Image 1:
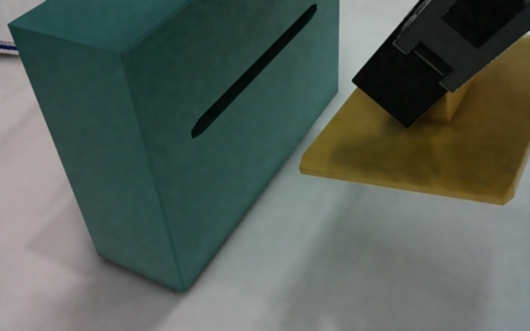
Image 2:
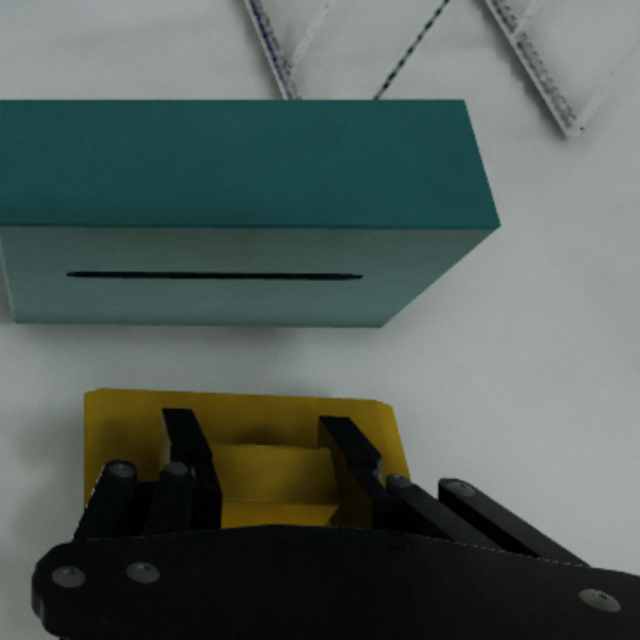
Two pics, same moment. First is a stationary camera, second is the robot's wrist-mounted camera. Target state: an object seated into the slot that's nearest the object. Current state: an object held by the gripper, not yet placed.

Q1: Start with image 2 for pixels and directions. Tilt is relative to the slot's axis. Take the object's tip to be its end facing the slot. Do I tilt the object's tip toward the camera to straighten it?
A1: Yes.
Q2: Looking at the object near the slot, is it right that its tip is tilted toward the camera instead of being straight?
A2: No
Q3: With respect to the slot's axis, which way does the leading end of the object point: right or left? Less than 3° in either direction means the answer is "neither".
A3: neither
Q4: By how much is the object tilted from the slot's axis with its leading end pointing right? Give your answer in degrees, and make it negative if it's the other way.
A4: -1.1
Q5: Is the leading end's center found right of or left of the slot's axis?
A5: right
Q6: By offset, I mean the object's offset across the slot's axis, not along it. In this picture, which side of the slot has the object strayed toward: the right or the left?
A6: It has strayed toward the right.
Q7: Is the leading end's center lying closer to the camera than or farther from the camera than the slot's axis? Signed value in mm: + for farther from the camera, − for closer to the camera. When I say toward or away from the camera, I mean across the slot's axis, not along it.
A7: +6.4
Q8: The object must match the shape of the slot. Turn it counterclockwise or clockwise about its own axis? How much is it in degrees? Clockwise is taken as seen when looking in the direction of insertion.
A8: counterclockwise, 1.1°
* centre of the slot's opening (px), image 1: (262, 62)
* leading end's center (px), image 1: (356, 94)
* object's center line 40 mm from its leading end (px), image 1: (509, 104)
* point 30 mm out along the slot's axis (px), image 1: (362, 85)
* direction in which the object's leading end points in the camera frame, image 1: [-0.83, -0.13, 0.54]
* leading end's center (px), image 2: (235, 396)
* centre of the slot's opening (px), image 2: (212, 275)
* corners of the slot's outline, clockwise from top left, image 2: (66, 271), (365, 273), (359, 280), (66, 277)
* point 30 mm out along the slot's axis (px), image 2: (225, 405)
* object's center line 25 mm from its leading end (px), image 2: (250, 512)
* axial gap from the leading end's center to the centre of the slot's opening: 27.0 mm
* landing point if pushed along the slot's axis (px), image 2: (224, 283)
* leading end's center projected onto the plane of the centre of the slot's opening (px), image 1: (270, 73)
